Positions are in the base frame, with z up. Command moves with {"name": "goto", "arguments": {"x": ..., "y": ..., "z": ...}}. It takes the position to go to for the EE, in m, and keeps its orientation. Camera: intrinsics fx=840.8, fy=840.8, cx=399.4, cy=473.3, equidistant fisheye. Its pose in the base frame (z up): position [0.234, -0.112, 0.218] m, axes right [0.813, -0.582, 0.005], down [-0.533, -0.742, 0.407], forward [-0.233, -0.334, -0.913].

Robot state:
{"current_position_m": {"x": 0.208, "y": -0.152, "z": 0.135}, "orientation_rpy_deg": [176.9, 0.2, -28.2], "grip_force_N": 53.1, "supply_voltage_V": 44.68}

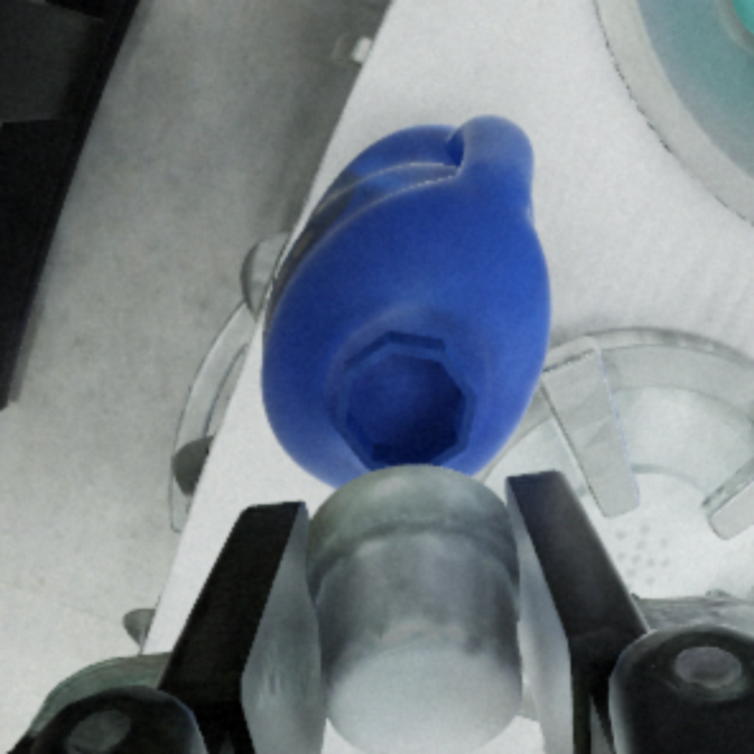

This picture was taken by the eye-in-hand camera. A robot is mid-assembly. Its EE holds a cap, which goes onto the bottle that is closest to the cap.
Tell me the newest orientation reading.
[176.9, 0.2, -28.2]
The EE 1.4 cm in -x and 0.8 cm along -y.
{"name": "goto", "arguments": {"x": 0.194, "y": -0.160, "z": 0.135}}
